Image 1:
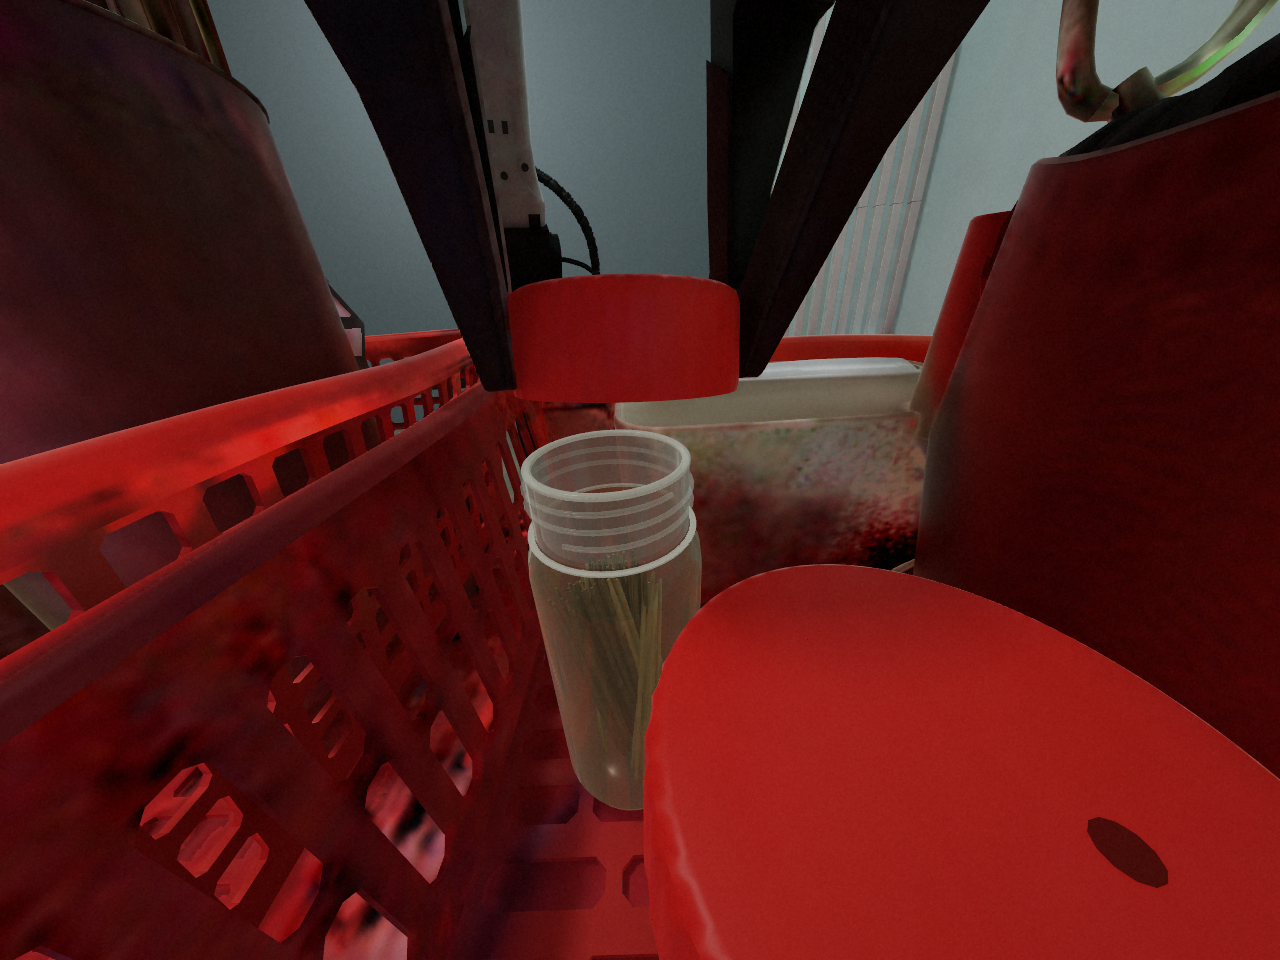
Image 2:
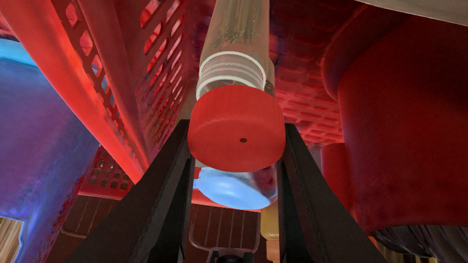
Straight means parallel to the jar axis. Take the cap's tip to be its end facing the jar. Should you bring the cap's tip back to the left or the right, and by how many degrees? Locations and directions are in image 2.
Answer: The right, 2°
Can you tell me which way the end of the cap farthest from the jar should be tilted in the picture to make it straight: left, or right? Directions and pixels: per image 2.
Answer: Left
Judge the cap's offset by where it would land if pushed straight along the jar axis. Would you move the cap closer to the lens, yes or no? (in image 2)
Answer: No
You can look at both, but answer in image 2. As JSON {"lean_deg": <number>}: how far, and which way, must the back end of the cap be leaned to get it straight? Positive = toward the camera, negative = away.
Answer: {"lean_deg": -8}
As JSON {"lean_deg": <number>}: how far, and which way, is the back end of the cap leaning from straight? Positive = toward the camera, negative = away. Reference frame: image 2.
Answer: {"lean_deg": 8}
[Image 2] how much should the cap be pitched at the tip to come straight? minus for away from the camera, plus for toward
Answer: +8°
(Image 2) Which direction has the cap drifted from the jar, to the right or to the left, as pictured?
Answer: It has drifted to the right.
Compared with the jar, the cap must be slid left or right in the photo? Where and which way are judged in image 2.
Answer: Left
